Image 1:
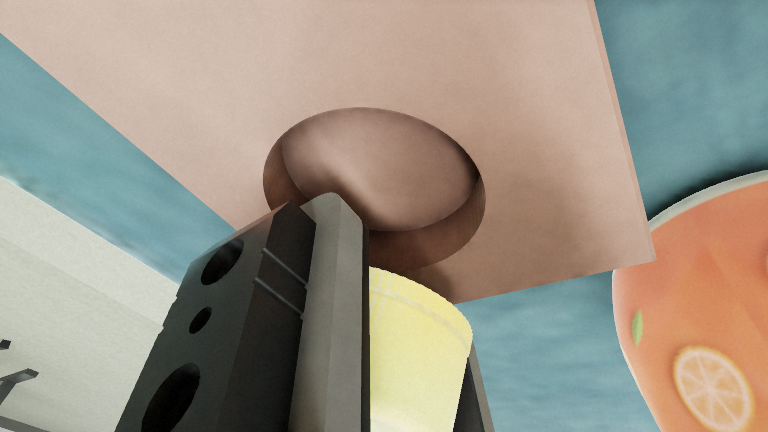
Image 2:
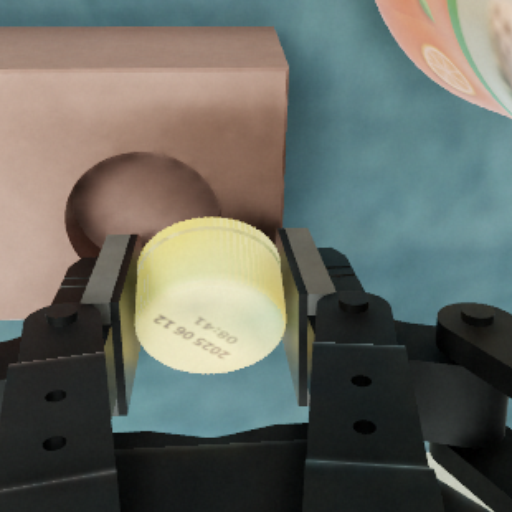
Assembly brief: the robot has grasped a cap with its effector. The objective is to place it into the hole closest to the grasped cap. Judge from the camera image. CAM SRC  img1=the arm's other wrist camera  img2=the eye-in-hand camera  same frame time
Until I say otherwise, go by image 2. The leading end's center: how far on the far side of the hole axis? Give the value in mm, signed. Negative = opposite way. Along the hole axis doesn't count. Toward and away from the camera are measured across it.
5.0

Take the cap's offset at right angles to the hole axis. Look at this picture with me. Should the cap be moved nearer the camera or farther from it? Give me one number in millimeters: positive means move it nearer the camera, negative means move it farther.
+5.0 mm

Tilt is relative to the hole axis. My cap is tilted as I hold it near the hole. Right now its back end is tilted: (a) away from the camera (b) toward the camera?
a

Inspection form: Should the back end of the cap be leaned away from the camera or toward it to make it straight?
The back end should be leaned 13° toward the camera.
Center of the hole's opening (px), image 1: (372, 205)
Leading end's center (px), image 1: (380, 312)
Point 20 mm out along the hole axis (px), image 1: (350, 319)
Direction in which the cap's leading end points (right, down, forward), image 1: [0.30, -0.77, 0.57]
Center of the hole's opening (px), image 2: (143, 223)
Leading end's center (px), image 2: (209, 269)
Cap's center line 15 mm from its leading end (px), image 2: (211, 324)
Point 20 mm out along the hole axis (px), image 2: (136, 273)
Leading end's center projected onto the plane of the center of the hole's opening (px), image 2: (209, 245)
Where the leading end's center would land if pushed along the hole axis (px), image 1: (386, 266)
